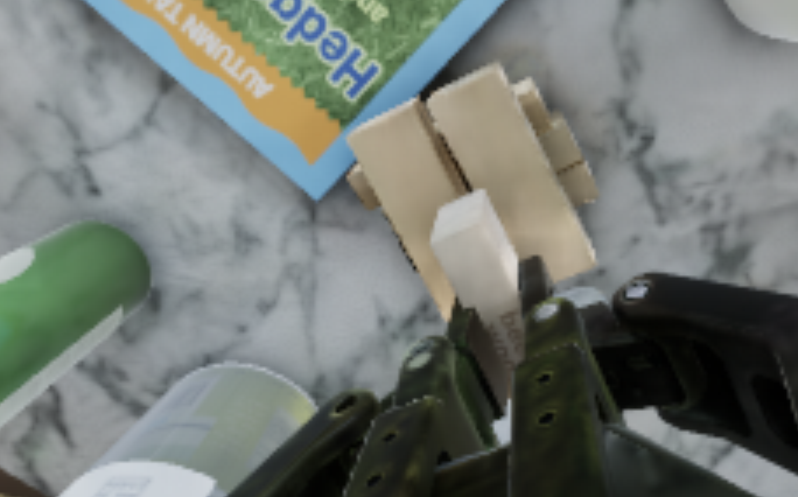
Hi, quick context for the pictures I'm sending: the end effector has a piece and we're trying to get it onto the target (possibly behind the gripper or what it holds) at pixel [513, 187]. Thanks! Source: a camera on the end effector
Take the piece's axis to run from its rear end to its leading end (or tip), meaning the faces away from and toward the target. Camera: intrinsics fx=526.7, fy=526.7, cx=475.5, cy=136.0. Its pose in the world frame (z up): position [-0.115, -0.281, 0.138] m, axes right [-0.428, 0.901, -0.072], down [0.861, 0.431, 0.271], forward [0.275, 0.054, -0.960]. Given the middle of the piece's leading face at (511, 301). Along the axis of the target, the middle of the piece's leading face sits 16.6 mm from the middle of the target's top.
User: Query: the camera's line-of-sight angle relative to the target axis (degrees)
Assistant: 21 degrees
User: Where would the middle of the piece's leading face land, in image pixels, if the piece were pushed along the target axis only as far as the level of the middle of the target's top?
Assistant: (512, 273)
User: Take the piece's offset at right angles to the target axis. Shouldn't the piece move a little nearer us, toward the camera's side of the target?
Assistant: Yes
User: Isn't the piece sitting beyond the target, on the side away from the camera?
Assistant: Yes
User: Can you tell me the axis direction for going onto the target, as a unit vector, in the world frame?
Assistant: [0.00, 0.00, -1.00]
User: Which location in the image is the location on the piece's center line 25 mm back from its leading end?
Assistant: (513, 350)
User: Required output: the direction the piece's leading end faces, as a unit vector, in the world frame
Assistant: [0.06, 0.01, -1.00]
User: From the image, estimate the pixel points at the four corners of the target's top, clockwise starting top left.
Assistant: (423, 102), (496, 65), (599, 266), (529, 295)
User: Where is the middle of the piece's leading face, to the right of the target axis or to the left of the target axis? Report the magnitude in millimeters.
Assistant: left, 0.4 mm
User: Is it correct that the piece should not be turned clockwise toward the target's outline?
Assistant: Yes
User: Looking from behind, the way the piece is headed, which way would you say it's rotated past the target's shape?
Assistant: Clockwise.
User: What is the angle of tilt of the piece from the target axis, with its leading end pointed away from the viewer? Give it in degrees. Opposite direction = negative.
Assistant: 3
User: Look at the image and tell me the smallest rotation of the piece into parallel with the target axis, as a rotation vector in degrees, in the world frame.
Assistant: [0, 4, 0]
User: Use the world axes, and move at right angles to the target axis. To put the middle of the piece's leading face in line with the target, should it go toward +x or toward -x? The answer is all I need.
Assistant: -x
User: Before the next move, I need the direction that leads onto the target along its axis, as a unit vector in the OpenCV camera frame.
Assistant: [0.07, -0.27, 0.96]
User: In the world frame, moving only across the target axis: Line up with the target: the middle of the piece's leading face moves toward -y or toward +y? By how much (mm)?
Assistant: -y, 13.4 mm
